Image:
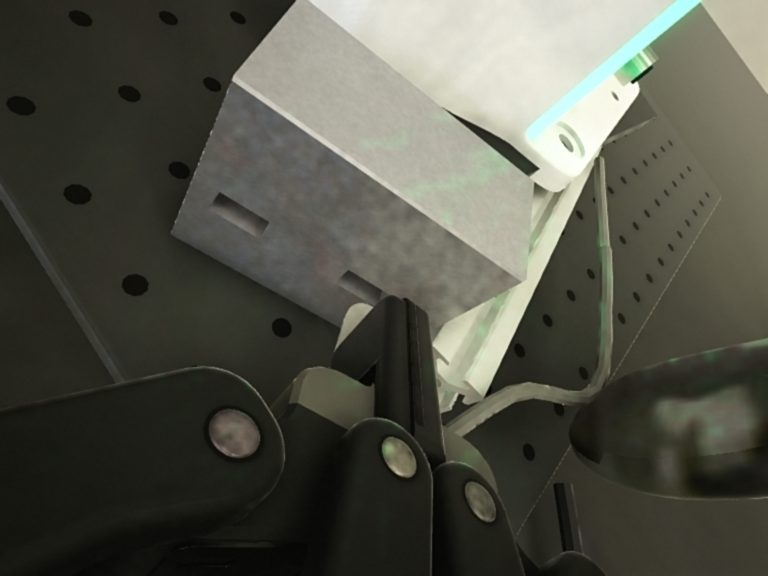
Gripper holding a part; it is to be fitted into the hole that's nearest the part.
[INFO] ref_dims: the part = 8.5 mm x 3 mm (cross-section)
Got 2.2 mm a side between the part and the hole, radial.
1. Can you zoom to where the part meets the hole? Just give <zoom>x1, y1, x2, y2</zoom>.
<zoom>310, 240, 430, 360</zoom>
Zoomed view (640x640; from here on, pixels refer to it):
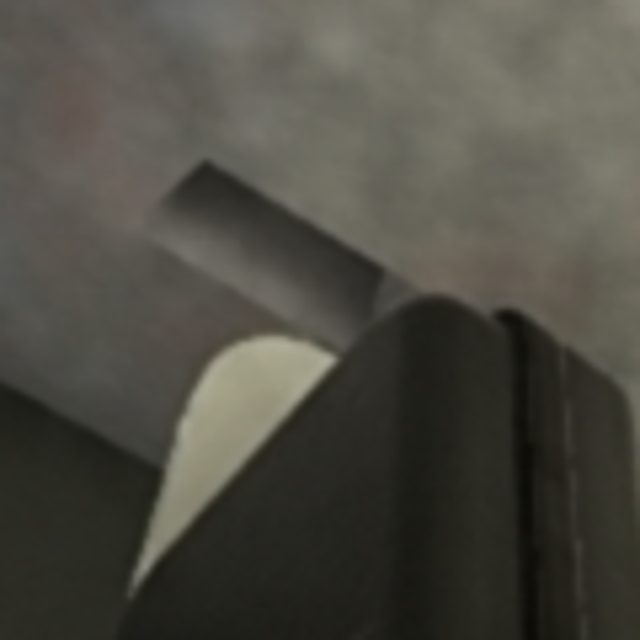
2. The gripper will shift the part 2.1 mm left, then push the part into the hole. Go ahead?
No. Swing the part's rear end 2° left, pivoting on its leading end. Turn it 15° clockwise, as seen from its rear end. Then make that move, and push it straight in.
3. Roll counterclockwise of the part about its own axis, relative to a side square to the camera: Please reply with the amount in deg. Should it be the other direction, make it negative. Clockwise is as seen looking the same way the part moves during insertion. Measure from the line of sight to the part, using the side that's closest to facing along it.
-9
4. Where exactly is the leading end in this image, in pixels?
[301, 362]
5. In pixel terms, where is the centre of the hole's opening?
[284, 264]
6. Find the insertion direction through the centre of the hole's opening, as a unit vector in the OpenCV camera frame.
[0.24, -0.78, 0.58]
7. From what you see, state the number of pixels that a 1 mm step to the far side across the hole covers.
12.4
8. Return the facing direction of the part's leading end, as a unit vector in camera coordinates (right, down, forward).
[0.19, -0.78, 0.60]
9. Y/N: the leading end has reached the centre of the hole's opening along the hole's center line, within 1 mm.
No
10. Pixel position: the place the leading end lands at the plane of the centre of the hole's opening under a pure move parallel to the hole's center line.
[328, 279]
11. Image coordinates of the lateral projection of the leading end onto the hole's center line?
[256, 346]
